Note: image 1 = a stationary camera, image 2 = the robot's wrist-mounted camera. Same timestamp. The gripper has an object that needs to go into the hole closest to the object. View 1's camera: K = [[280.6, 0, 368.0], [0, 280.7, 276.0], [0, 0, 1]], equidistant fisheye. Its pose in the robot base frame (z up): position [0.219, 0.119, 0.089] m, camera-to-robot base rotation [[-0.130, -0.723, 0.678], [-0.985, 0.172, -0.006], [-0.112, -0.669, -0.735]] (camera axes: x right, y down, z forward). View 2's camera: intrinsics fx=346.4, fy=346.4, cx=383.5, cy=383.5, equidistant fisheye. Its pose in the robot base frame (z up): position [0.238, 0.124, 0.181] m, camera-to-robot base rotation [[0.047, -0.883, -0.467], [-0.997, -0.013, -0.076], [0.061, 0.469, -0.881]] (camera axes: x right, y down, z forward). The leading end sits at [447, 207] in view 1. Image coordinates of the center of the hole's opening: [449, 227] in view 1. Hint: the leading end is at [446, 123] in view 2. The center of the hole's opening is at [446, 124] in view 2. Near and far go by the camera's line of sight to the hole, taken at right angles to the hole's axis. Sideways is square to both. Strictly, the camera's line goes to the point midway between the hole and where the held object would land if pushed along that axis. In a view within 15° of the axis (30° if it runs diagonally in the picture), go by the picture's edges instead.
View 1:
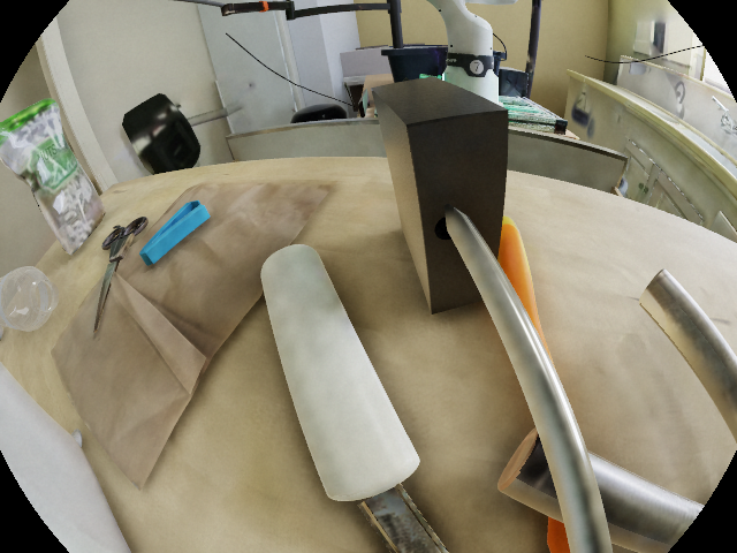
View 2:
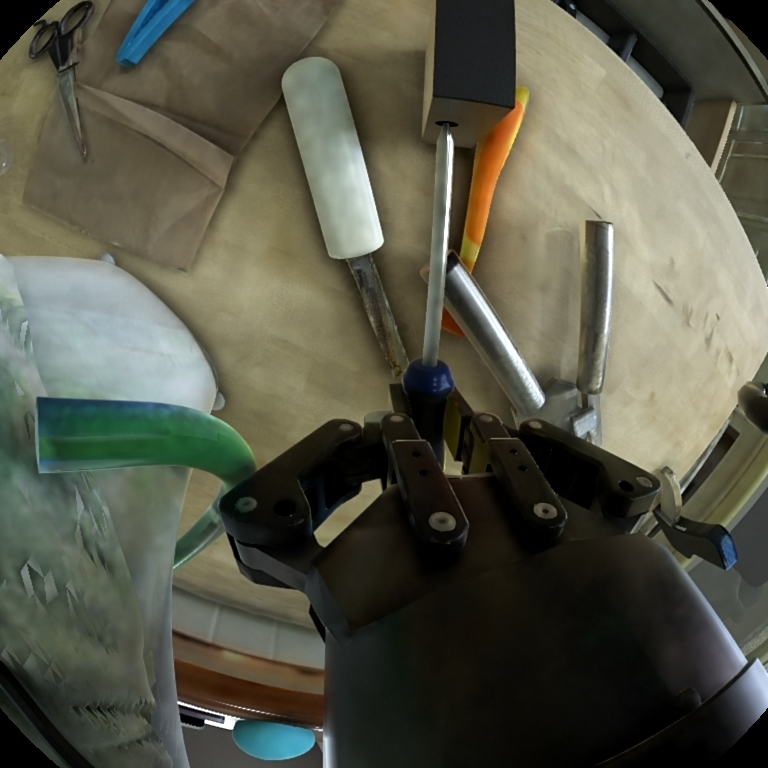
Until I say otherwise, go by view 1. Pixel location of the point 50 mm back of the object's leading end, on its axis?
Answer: [543, 387]
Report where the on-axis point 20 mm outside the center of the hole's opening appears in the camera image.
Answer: [476, 277]
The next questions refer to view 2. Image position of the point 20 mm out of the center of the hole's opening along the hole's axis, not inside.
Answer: [444, 169]
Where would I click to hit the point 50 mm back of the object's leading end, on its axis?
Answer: [440, 247]
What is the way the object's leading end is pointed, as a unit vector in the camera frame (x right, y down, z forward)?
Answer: [0.03, -0.88, -0.47]
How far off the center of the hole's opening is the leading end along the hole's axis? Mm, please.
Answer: 3 mm
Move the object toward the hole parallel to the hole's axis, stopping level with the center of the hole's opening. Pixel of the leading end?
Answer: [446, 117]
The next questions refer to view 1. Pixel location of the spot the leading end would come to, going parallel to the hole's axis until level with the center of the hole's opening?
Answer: [444, 201]
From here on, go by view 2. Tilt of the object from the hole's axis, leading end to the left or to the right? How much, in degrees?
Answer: left, 1 degree
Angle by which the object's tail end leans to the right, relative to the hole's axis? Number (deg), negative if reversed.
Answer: 1
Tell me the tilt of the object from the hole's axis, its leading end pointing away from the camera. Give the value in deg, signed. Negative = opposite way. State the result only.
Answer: -1
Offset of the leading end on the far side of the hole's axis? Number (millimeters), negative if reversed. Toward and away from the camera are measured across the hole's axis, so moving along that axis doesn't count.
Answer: -10
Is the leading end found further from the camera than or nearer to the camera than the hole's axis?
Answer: nearer
